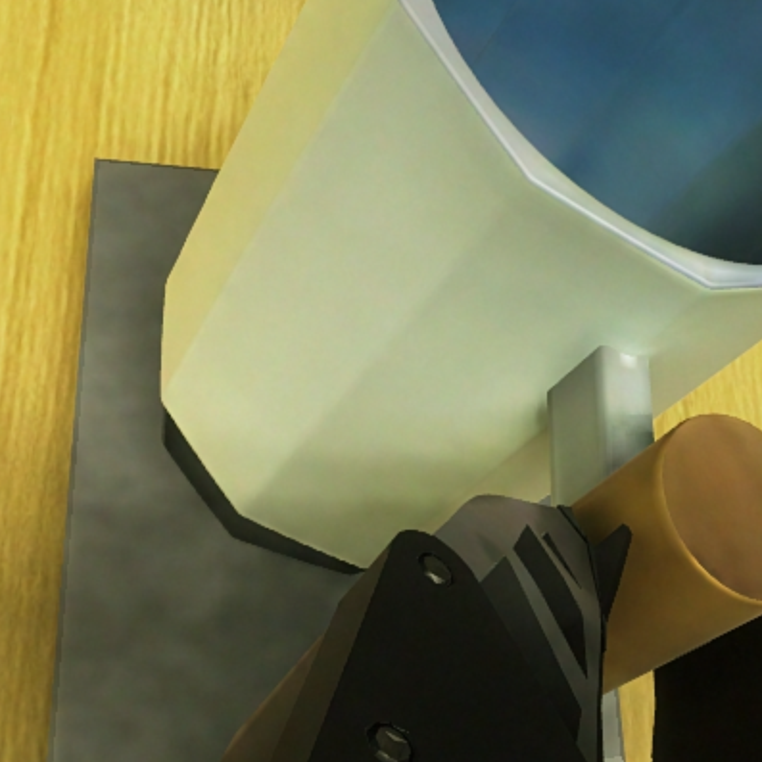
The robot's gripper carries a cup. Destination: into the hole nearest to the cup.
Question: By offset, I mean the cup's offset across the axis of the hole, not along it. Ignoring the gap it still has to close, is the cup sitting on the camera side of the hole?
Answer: Yes
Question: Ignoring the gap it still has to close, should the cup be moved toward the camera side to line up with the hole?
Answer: No
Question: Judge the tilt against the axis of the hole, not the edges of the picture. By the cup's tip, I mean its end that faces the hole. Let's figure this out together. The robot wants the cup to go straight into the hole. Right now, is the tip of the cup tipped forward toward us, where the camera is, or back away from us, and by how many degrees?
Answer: Forward toward us, 8 degrees.
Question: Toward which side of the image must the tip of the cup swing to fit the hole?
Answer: Right
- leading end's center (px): (357, 379)
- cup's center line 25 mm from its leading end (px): (411, 317)
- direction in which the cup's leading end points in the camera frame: [-0.51, 0.41, 0.76]
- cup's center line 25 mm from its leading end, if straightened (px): (374, 320)
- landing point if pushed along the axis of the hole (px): (336, 450)
